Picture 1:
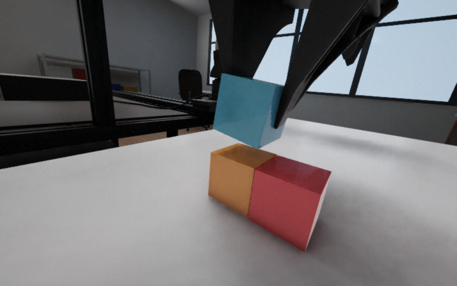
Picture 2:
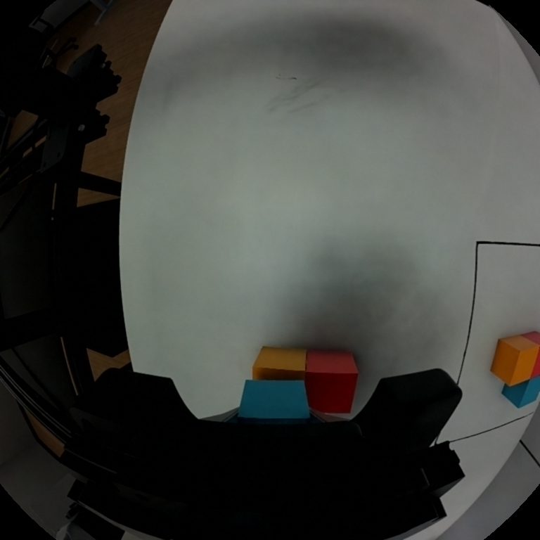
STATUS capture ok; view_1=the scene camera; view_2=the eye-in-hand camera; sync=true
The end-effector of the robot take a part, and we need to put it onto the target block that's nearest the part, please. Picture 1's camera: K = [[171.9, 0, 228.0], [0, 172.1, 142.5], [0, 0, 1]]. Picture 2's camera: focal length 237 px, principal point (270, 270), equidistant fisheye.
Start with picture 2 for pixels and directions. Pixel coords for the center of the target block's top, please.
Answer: (277, 390)
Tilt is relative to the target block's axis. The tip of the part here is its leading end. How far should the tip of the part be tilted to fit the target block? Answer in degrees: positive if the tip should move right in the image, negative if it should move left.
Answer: +8°
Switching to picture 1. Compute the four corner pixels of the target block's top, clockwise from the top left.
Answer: (210, 151), (238, 142), (278, 154), (254, 168)
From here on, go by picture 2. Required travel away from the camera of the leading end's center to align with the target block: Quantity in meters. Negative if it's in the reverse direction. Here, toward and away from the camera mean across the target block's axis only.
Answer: +0.0002
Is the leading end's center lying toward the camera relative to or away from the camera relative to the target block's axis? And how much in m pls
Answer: Toward, 0.0002 m
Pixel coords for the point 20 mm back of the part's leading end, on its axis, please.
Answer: (273, 420)
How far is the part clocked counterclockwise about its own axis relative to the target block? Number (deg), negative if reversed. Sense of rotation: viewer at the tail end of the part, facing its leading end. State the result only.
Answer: +1
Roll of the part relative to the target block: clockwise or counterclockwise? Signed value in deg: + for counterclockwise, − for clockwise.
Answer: +1
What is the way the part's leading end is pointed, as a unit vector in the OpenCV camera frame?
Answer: [0.03, -0.12, 0.99]
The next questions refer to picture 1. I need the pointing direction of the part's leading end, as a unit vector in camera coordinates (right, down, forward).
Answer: [-0.19, 0.90, 0.39]
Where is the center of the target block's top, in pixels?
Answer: (245, 153)
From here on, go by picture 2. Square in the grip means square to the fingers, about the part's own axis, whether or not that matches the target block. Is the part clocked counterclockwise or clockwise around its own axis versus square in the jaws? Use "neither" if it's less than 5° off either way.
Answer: neither
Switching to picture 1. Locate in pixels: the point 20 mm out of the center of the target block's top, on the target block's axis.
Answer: (248, 129)
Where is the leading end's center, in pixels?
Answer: (247, 133)
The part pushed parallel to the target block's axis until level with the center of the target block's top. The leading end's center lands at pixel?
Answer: (245, 153)
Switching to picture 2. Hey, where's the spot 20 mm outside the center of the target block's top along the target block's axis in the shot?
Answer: (273, 405)
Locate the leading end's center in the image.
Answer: (274, 402)
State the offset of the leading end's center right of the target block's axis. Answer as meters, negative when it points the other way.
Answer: 0.0000
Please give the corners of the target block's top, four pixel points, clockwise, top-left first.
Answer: (251, 365), (305, 370), (301, 411), (252, 406)
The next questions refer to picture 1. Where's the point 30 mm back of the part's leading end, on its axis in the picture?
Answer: (257, 95)
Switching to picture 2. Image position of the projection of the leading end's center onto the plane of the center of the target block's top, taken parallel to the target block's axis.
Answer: (277, 390)
